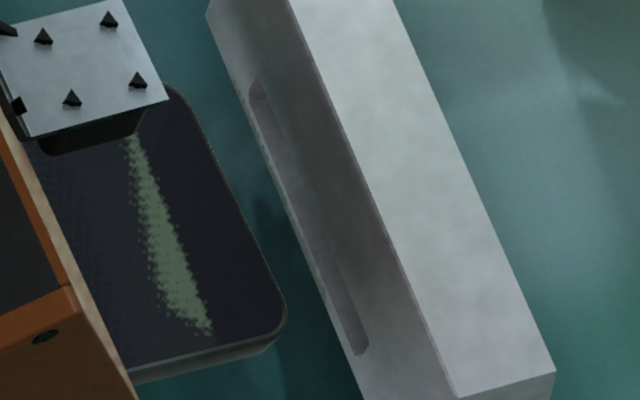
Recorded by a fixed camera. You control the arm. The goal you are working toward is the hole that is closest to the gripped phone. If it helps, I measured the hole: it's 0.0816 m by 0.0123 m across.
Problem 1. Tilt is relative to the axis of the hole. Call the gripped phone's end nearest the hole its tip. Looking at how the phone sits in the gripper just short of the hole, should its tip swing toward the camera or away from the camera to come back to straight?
Its tip should swing 14.5° toward the camera.

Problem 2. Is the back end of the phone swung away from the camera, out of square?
No

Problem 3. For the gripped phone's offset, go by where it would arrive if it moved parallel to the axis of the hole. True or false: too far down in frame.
False

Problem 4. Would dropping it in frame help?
Yes

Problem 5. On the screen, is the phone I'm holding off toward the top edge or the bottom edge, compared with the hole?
top

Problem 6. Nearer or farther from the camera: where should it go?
nearer

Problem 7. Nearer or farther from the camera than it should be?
farther
